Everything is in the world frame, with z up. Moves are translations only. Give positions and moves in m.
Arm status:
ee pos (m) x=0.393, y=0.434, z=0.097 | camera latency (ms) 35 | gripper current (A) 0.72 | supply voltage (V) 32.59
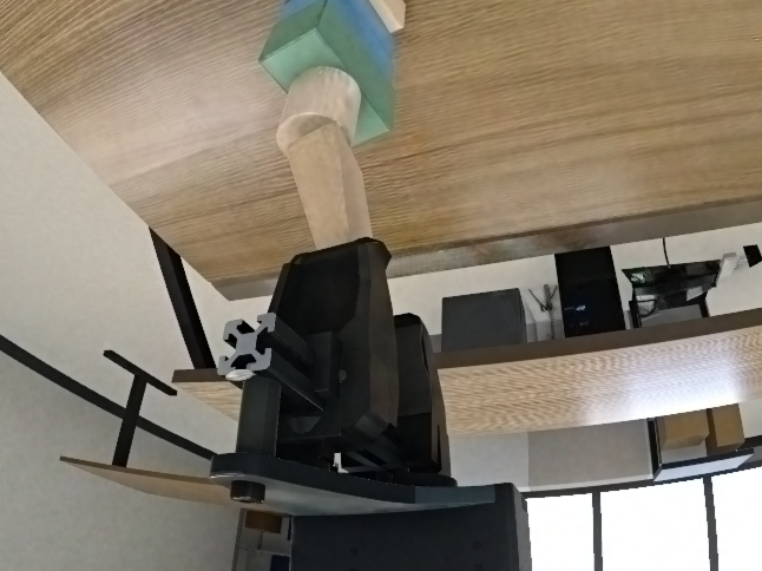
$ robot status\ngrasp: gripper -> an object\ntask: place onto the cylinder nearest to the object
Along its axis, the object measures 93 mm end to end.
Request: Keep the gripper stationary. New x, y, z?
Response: x=0.393, y=0.434, z=0.097
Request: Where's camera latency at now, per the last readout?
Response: 35 ms
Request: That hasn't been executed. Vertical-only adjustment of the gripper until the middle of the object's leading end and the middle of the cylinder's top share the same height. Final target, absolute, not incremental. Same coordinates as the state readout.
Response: x=0.393, y=0.434, z=0.090
